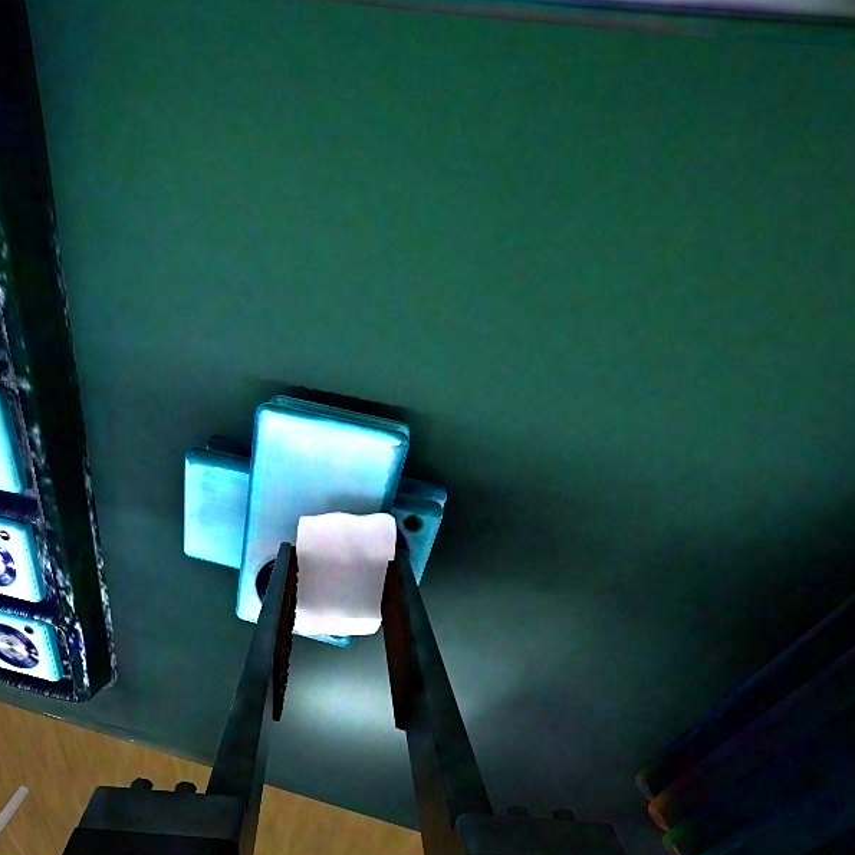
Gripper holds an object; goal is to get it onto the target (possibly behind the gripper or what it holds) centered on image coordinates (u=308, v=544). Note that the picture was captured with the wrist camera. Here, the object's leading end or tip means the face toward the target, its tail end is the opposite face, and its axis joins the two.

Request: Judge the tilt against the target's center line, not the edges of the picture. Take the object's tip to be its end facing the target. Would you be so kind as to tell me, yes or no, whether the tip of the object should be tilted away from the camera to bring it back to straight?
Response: Yes
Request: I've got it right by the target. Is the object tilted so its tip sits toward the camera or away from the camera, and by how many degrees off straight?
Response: Tip toward the camera, 3°
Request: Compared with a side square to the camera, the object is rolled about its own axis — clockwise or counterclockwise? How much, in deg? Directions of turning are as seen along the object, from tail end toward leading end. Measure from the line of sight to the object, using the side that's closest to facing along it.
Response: Clockwise, 5°
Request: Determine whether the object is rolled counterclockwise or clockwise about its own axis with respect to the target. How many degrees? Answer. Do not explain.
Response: Counterclockwise, 6°
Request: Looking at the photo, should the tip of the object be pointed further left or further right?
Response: It should be pointed further right.
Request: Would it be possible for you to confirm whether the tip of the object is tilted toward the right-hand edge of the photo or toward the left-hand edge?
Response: It is tilted toward the left-hand edge.
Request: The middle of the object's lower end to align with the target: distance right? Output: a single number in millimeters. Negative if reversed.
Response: -15.7
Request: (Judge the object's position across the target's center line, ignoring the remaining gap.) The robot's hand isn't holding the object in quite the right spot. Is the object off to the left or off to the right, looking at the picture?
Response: It's off to the right.
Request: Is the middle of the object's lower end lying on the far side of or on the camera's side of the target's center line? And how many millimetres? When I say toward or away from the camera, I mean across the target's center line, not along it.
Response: Far side, 0.5 mm
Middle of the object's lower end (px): [342, 575]
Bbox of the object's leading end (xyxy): [295, 509, 394, 629]
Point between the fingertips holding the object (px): [340, 576]
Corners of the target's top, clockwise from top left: [256, 409], [407, 442], [349, 651], [235, 619]
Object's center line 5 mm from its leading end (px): [342, 585]
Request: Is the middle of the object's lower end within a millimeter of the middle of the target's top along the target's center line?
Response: No
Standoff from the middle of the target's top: 11.0 mm
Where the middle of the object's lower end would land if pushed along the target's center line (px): [346, 556]
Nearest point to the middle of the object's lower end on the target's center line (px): [302, 562]
